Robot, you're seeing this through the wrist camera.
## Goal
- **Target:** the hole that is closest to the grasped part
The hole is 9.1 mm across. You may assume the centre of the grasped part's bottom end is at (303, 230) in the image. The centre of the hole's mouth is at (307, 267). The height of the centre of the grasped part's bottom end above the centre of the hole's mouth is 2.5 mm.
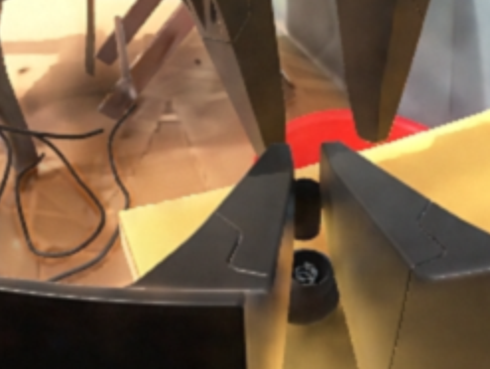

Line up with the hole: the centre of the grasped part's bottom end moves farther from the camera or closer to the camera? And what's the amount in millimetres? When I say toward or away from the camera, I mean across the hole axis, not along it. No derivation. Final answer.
closer, 8.6 mm
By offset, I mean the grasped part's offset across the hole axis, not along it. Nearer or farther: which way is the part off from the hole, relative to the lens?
Farther
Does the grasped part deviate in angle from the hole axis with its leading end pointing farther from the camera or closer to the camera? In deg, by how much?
closer, 2 degrees
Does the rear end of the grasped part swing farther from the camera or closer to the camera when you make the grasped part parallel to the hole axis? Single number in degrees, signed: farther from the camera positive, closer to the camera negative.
-2
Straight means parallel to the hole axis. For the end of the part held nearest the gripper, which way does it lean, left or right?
left
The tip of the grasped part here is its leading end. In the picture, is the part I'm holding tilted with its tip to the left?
No
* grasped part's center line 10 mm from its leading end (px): (304, 197)
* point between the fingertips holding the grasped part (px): (301, 166)
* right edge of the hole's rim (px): (328, 270)
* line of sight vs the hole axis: 39 degrees
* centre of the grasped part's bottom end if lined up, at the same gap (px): (309, 260)
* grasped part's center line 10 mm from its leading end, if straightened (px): (308, 198)
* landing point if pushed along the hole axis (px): (302, 237)
